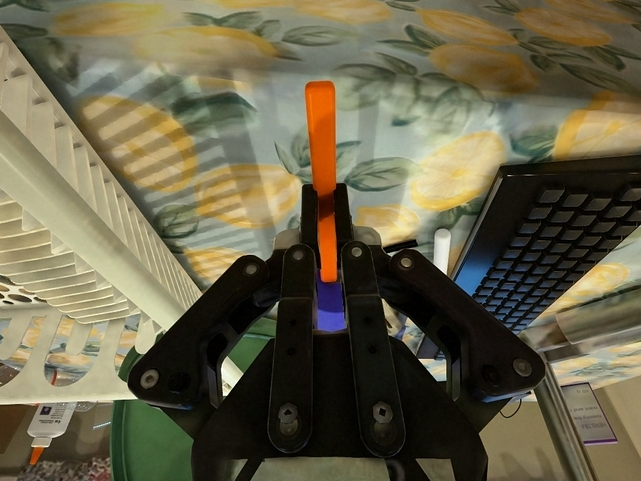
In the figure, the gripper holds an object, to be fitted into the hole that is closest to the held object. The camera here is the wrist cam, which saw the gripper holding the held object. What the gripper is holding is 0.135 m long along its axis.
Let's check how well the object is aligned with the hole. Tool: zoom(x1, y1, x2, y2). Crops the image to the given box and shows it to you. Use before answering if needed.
zoom(270, 210, 370, 310)
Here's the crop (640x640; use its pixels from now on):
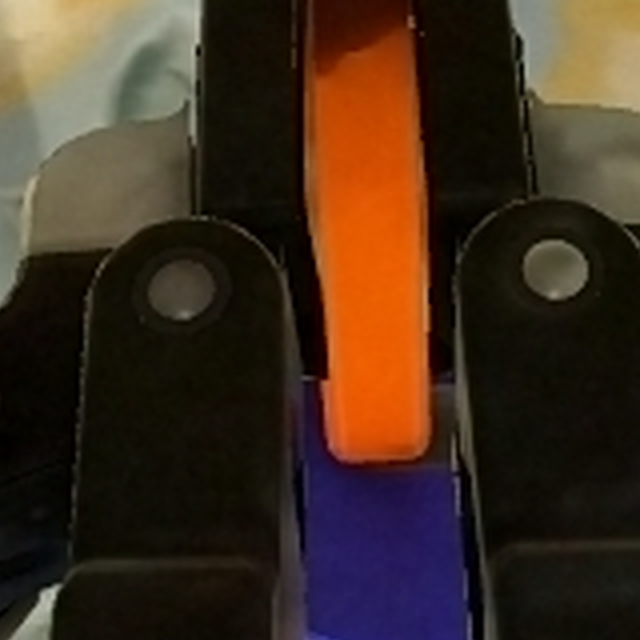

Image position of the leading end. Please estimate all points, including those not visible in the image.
(378, 441)

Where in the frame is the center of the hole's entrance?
(420, 427)

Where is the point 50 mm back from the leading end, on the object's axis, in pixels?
(364, 151)

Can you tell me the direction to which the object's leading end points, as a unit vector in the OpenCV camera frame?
[0.05, 0.61, 0.79]

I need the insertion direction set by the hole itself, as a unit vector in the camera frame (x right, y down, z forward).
[0.05, 0.61, 0.79]

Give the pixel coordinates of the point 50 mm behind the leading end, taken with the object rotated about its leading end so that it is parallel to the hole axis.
(364, 152)

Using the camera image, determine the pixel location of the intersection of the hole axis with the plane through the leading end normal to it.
(420, 424)

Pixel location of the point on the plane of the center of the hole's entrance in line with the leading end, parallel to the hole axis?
(378, 444)

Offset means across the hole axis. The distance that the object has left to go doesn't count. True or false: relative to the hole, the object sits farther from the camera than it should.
False

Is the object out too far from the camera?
No
